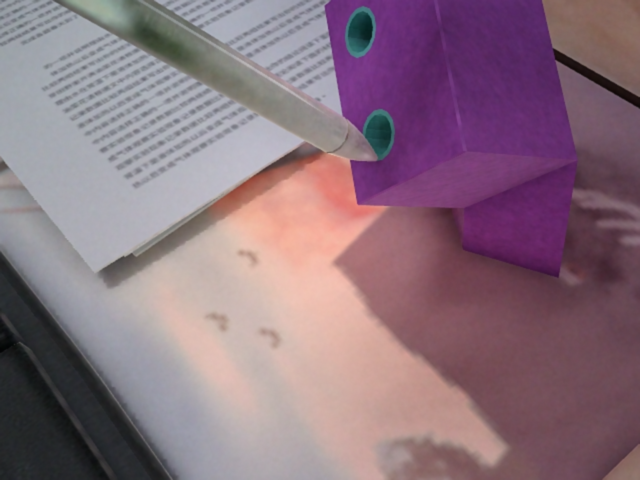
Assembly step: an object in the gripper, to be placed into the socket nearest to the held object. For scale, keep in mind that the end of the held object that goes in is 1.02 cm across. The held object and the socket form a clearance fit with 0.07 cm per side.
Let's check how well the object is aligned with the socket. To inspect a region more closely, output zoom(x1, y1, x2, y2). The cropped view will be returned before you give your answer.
zoom(210, 20, 450, 260)
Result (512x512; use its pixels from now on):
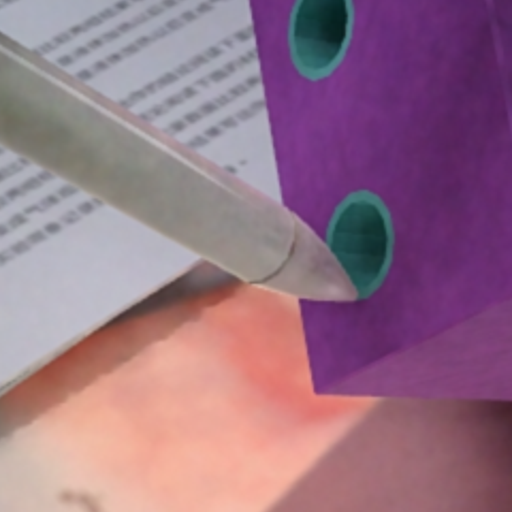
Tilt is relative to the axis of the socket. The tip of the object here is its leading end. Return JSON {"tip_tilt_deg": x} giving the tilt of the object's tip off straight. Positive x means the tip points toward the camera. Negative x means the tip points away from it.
{"tip_tilt_deg": -10}
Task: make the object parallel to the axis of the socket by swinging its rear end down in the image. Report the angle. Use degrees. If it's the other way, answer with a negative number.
18
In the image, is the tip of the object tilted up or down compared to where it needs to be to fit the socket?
down
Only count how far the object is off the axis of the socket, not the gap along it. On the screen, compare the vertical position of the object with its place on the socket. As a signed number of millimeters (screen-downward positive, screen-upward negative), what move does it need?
-6.5 mm
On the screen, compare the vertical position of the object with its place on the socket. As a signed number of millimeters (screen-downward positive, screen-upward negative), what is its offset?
+6.5 mm
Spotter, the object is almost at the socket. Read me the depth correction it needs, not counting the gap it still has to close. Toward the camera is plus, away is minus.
-6.6 mm
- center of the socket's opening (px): (358, 245)
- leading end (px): (353, 295)
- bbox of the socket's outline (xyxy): [330, 201, 387, 289]
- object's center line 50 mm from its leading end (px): (72, 131)
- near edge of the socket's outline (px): (387, 247)
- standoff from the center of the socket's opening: 5.4 mm
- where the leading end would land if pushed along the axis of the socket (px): (386, 298)
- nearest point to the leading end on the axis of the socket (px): (325, 242)
